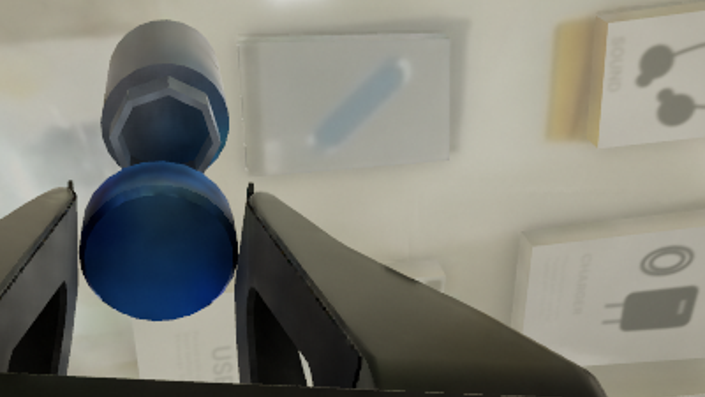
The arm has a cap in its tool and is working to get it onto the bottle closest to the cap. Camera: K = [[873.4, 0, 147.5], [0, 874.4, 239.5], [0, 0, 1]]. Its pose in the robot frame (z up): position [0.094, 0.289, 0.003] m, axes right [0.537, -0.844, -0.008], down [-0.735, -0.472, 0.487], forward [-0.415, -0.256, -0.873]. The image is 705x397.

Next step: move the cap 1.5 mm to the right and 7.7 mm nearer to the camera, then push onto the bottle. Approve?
Yes. It's already straight, so go ahead.
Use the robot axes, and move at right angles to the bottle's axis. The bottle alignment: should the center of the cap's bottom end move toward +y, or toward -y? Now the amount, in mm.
+y, 3.0 mm
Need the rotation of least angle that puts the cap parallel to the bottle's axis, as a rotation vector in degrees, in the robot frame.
[-1, 1, 0]
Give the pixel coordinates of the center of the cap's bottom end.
[158, 230]
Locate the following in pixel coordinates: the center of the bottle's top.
[165, 141]
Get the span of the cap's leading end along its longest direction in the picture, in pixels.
152 px
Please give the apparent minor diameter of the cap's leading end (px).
131 px
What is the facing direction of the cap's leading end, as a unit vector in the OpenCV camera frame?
[0.00, -0.51, 0.86]
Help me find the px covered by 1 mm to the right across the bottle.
5.3
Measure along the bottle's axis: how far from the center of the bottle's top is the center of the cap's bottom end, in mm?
20.7 mm
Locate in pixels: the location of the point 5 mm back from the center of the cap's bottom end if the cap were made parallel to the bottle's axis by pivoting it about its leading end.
[158, 244]
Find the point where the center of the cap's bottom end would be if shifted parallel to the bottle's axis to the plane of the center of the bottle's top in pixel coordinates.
[157, 178]
